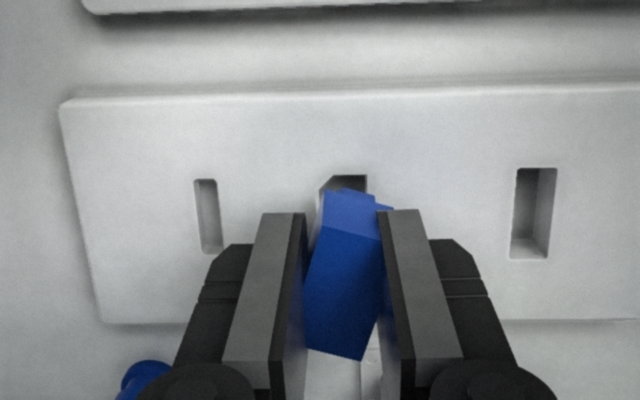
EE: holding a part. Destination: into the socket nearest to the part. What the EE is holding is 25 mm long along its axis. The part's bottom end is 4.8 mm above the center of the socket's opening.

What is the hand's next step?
It's lined up and straight, so push it straight in.
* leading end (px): [341, 228]
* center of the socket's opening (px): [341, 219]
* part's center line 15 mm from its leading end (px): [342, 264]
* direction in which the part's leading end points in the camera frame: [0.03, -0.36, 0.93]
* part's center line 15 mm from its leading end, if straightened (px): [341, 266]
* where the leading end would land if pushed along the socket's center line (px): [342, 218]
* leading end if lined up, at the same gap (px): [341, 229]
